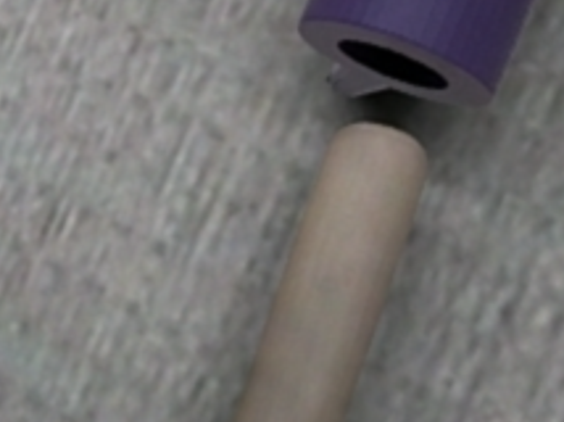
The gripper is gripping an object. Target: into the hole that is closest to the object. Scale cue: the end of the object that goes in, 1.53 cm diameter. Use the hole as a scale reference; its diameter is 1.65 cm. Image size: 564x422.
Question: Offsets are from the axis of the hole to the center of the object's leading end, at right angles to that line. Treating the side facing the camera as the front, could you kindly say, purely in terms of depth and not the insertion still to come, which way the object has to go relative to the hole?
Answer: Toward the front
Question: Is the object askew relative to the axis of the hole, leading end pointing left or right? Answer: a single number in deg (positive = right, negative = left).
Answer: -5
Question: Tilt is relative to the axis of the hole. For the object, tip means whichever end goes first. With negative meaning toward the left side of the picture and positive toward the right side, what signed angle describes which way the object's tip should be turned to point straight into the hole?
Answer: +5°
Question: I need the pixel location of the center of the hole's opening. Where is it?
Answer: (392, 65)
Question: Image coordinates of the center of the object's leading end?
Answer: (386, 132)
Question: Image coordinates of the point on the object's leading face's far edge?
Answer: (383, 139)
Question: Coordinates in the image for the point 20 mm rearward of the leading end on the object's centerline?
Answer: (345, 259)
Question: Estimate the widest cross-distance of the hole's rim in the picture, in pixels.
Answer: 119
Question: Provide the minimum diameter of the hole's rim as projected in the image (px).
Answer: 27
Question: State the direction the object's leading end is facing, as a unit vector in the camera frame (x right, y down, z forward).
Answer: [0.33, -0.94, 0.12]
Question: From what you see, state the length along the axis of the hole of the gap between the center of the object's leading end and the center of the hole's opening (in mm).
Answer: 7.7
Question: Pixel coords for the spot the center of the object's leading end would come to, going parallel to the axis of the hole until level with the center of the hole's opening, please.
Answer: (406, 84)
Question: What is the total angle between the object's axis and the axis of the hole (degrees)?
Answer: 5
